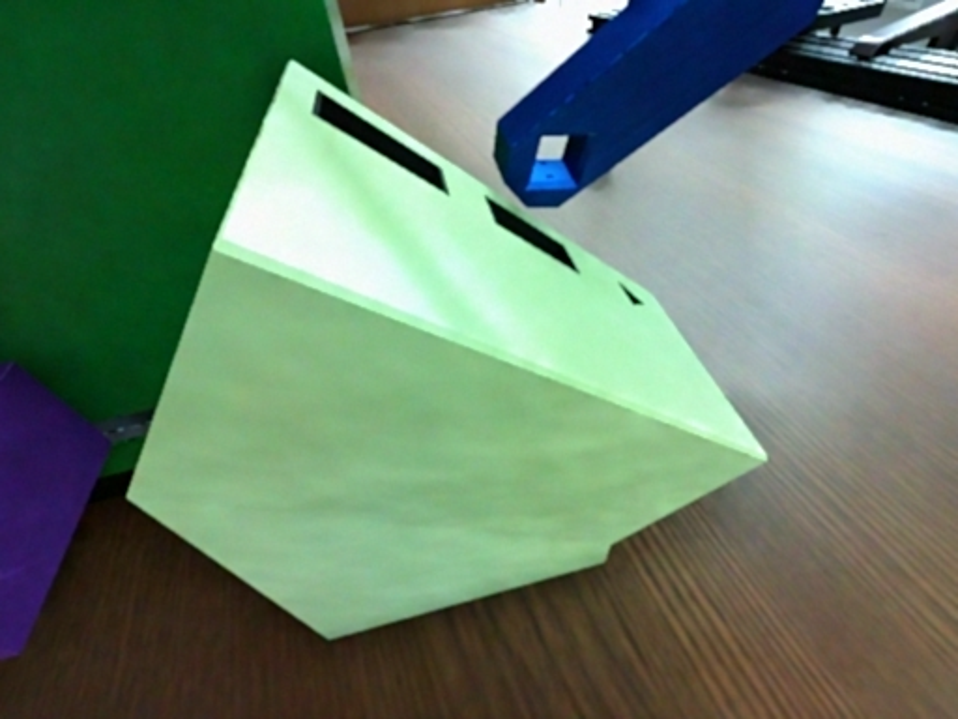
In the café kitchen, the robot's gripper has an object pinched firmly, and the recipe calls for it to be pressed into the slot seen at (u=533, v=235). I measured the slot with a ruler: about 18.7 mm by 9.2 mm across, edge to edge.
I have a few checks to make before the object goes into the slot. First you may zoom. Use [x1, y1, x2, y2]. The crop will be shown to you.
[360, 0, 880, 520]
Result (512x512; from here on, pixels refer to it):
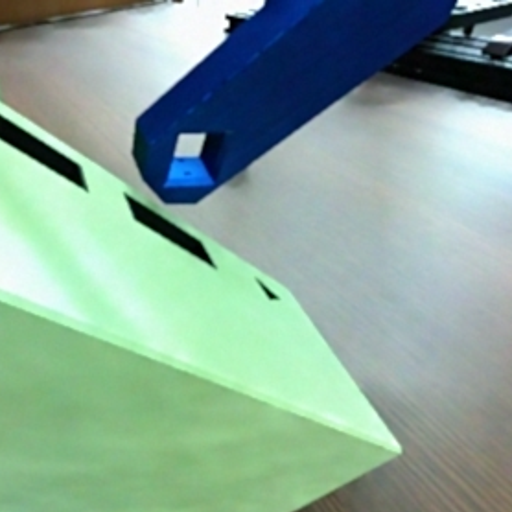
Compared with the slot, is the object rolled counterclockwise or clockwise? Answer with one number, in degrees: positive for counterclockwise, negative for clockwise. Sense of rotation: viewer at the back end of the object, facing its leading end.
10
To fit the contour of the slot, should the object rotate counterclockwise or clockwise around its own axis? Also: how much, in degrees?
clockwise, 10 degrees
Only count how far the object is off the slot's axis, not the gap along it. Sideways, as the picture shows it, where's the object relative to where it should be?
Too far left
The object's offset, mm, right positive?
-9.3 mm
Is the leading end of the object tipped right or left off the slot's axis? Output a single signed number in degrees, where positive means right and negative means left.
-15
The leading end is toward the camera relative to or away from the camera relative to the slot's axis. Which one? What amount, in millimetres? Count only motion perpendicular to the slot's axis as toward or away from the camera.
away, 9.0 mm
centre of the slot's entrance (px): (171, 231)
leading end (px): (148, 179)
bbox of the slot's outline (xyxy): [125, 193, 215, 268]
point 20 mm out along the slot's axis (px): (255, 132)
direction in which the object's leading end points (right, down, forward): [-0.77, 0.47, 0.42]
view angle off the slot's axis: 75 degrees
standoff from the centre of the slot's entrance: 2.2 mm
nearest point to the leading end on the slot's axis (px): (179, 222)
